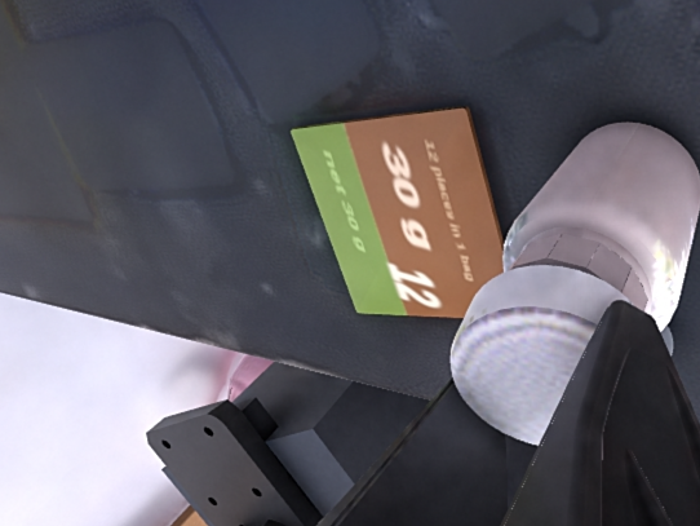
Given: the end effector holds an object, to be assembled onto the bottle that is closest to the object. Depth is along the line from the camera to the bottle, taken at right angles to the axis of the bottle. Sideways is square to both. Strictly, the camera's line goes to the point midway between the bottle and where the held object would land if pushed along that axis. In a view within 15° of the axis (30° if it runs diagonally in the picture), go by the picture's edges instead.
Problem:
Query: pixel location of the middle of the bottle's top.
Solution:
(562, 325)

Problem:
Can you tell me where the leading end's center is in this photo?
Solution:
(558, 333)

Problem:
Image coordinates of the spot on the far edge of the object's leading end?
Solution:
(529, 390)

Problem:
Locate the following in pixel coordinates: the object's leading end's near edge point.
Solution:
(591, 268)

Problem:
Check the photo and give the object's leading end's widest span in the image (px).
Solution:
185 px

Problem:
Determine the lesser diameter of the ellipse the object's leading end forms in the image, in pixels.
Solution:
133 px

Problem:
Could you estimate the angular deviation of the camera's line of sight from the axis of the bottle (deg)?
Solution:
43°

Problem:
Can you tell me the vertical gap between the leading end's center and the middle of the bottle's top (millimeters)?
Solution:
3 mm

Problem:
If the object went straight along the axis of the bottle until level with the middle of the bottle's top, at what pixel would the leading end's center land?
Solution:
(563, 324)

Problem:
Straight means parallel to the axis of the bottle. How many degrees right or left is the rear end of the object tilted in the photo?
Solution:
9° right.

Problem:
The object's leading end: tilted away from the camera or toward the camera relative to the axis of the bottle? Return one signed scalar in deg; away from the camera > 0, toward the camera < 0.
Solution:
0

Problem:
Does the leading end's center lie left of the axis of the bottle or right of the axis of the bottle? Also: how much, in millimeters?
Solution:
0 mm
